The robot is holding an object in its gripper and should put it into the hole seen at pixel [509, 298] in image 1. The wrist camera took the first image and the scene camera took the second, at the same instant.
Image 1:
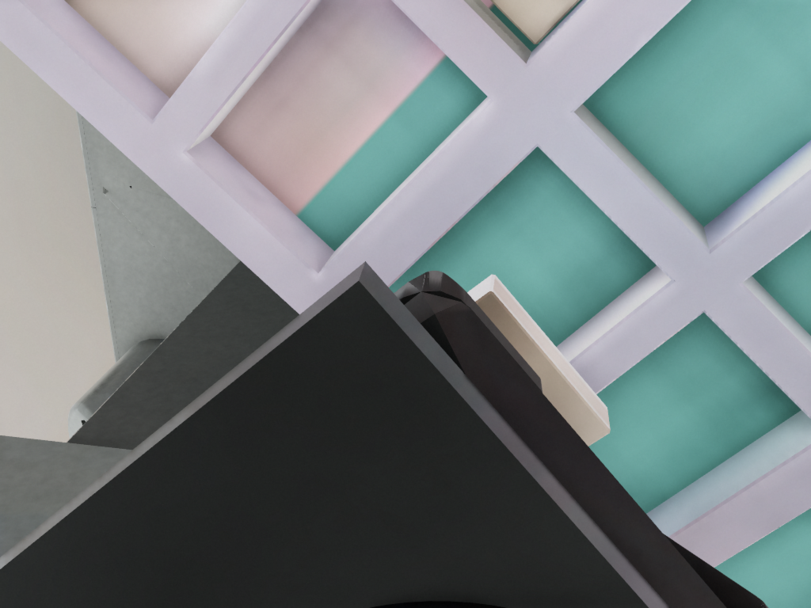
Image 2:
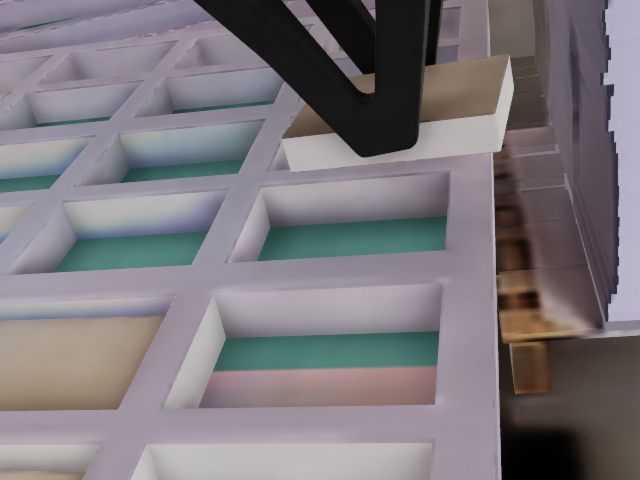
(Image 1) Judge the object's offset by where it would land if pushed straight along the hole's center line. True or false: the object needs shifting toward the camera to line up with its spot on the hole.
True

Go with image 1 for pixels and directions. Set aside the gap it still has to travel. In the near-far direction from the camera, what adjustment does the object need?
Move it nearer the camera.

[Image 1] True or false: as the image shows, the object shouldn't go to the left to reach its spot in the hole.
True

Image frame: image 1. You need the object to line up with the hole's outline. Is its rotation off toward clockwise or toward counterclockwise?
It's off toward clockwise.

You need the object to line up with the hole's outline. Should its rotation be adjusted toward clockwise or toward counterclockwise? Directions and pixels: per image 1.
It should be adjusted toward counterclockwise.

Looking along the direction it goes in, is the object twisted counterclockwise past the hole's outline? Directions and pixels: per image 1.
No.

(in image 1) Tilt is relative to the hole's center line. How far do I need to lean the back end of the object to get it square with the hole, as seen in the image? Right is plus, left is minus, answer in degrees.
-3°

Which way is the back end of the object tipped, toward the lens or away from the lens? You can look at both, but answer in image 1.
Toward the lens
